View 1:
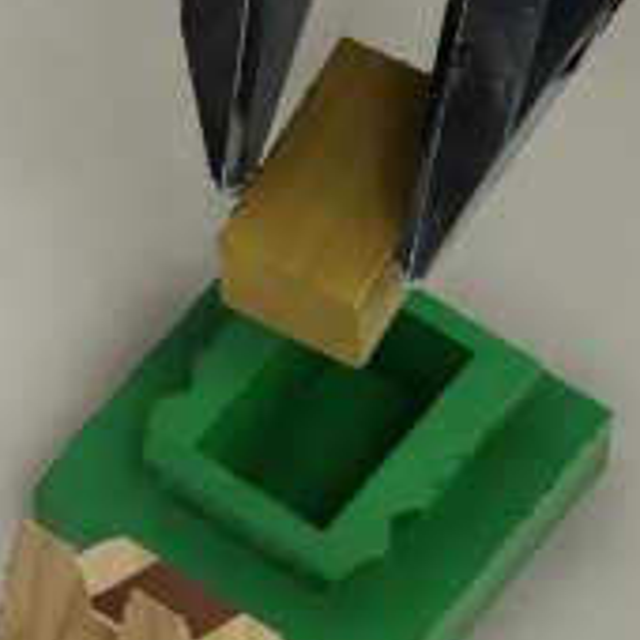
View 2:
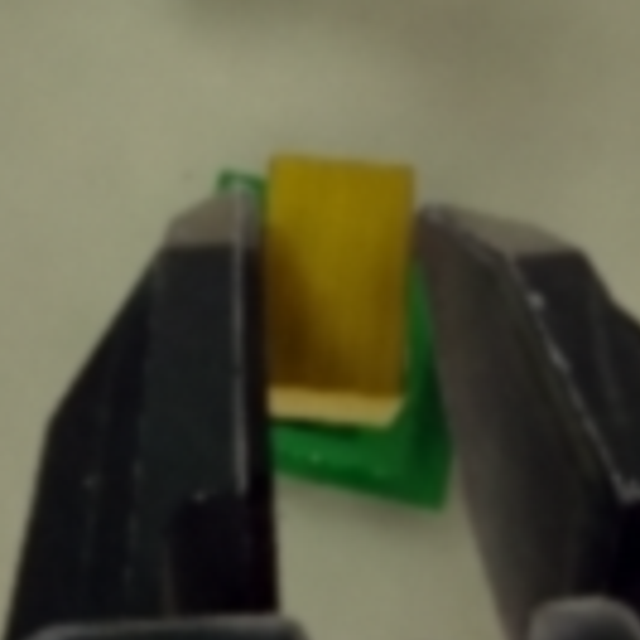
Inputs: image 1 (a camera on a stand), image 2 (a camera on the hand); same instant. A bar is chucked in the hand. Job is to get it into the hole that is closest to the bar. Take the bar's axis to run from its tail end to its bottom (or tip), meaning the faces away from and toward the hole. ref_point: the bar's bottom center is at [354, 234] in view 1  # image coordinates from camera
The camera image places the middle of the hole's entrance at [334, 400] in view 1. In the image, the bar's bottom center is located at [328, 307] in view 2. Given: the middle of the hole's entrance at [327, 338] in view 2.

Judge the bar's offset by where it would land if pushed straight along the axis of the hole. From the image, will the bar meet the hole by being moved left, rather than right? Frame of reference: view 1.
Yes

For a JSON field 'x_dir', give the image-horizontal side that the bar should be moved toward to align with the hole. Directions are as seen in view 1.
left
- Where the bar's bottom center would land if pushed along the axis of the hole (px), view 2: [315, 340]

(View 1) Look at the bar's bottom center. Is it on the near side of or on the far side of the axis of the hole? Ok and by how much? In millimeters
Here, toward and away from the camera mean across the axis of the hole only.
Near side, 0.5 mm

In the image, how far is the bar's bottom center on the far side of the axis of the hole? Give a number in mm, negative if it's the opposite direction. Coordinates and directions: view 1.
-0.5
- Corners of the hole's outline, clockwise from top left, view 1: [344, 270], [478, 352], [323, 534], [189, 447]
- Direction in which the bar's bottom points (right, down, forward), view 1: [0.12, 0.35, 0.93]
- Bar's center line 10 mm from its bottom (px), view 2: [332, 282]
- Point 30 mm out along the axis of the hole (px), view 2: [341, 308]

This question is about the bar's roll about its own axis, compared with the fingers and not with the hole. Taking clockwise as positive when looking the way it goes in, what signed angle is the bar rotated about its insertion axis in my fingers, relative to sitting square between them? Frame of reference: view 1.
8.0°

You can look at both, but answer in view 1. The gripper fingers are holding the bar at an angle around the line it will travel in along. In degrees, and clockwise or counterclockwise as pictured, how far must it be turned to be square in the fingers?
8.0 degrees, counterclockwise
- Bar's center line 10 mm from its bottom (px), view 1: [351, 188]

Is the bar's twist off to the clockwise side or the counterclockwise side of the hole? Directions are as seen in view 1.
counterclockwise

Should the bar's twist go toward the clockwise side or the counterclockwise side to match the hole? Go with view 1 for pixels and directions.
clockwise

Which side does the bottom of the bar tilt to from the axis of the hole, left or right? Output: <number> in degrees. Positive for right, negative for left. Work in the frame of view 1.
2.2

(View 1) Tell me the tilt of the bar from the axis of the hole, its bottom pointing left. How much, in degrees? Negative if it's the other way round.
-2.2
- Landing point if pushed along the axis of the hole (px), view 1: [349, 403]

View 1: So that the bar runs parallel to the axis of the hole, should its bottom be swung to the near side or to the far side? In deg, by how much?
Near side, 7.2°

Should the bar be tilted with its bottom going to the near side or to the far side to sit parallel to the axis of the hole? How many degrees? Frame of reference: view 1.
Near side, 7.2°
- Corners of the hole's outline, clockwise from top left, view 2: [288, 236], [403, 261], [367, 446], [247, 418]
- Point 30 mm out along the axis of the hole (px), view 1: [337, 243]
